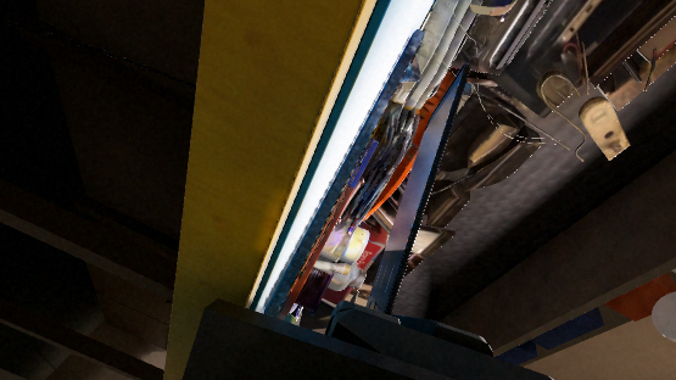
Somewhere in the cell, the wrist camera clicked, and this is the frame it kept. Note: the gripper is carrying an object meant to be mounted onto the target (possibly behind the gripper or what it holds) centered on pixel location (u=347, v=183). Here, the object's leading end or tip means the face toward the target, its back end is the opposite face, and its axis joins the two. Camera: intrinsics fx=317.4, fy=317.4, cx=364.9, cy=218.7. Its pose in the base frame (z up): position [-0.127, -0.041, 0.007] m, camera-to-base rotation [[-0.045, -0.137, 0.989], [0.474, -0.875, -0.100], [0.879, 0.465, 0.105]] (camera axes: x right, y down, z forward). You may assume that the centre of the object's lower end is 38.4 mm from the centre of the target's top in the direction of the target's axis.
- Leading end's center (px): x=403, y=214
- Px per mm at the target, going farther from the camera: 0.0
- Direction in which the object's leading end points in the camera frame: [-0.94, -0.33, -0.03]
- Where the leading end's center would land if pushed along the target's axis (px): x=346, y=183
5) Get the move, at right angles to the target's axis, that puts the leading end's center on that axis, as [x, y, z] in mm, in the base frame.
[0.0, 0.3, 0.0]
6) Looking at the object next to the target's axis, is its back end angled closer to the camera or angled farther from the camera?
Closer
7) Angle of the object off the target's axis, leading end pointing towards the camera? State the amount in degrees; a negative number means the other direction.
-3.7
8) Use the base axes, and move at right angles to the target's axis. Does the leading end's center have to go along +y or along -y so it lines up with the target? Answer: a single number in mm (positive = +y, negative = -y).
0.3
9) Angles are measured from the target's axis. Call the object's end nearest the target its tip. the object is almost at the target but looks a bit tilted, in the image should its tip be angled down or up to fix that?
its tip should be angled up.
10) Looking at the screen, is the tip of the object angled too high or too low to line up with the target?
Too low
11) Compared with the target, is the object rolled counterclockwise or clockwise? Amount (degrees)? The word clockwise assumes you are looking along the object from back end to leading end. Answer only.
Counterclockwise, 0.5 deg
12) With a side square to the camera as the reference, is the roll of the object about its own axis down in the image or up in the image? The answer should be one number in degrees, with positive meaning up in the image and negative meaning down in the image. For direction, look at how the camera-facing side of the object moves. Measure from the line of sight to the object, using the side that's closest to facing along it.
10.2
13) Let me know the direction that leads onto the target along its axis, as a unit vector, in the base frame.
[0.00, 0.00, -1.00]
